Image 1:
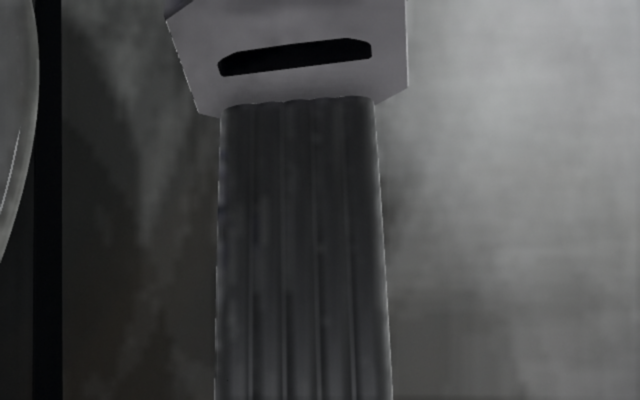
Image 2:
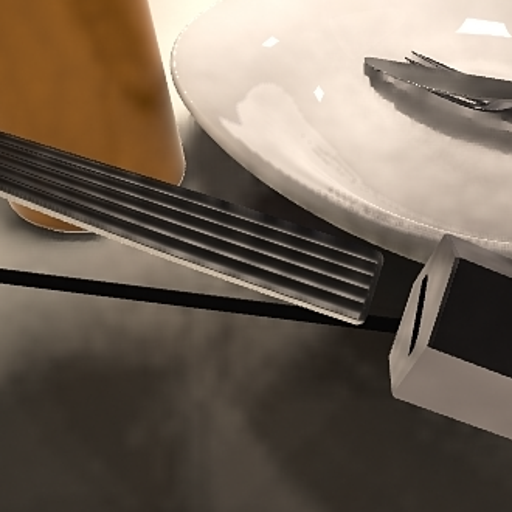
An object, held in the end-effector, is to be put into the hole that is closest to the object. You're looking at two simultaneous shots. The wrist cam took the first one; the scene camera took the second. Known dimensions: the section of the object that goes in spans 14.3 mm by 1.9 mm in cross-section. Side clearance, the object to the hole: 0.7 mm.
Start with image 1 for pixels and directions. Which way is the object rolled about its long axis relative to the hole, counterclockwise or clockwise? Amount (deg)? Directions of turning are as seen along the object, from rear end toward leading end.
2° clockwise

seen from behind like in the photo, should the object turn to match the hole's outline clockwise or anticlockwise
anticlockwise

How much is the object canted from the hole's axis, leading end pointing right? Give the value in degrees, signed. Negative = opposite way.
1

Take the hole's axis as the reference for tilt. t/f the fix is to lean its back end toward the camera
true

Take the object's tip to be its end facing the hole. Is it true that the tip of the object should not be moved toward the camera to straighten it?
Yes

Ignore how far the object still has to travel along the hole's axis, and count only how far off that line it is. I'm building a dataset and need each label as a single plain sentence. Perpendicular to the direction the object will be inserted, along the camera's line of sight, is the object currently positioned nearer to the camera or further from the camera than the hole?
It is positioned nearer to the camera.

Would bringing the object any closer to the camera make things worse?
Yes

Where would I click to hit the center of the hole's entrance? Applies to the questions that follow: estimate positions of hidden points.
x=293, y=56

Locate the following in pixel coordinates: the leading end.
x=297, y=100

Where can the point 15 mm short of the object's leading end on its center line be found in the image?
x=300, y=244

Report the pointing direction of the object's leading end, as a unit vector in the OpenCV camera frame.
[-0.03, -0.86, 0.50]

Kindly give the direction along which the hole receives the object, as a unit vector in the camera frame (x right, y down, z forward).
[-0.06, -0.80, 0.60]

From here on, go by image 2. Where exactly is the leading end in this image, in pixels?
x=375, y=288

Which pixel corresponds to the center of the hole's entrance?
x=419, y=311

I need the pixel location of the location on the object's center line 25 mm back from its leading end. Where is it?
x=212, y=234

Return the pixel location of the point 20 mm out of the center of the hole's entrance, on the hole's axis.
x=295, y=263

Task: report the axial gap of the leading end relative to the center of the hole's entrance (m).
0.0077

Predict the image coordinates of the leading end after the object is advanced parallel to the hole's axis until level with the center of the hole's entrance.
x=423, y=306

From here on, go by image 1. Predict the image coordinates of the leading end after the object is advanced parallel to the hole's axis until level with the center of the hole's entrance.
x=294, y=44

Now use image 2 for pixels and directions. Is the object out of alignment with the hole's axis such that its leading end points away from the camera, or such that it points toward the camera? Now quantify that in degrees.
6° toward

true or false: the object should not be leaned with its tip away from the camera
false
